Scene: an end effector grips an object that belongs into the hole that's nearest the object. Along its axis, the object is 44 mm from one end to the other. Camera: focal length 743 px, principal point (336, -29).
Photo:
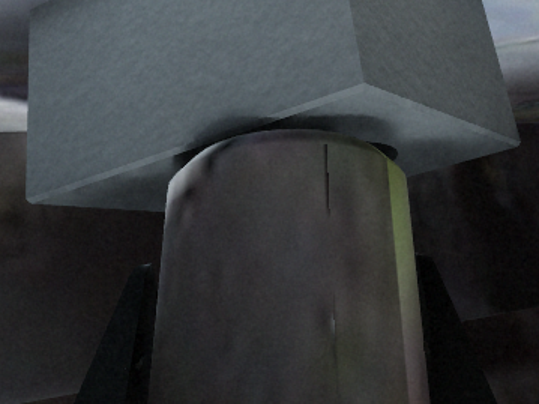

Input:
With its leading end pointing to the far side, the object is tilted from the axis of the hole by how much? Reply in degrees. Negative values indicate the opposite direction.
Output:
10

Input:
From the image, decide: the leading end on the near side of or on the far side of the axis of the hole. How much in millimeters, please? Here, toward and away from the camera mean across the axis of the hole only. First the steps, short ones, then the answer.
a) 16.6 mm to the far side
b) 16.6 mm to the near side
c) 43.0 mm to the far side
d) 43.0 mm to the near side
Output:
Leading end at (287, 170), hole at (284, 174)
Gap along the axis ≈ 2.9 mm
Pushed straight in, it lands at (284, 144)
Its miss has a component of 30.0 px to the near side
Scale that way ≈ 1.81 px/mm
Offset = 30.0 / 1.81 = 16.6 mm
Final answer: b

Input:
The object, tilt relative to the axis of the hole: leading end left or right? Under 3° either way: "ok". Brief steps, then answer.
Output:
Leading end at (287, 170)
20 mm back along its center line: (287, 370)
If it were straight, that would be at (314, 370)
The difference has a component of 26.1 px left
At about 10.31 px/mm, that's 26.1 / 10.31 = 2.5 mm
Its back end leans asin(2.5 / 20) = 7° that way, so its leading end points right
Final answer: right
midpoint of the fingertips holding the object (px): (289, 270)
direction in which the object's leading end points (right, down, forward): [-0.04, -0.80, 0.60]
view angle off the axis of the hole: 78°
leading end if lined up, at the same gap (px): (287, 197)
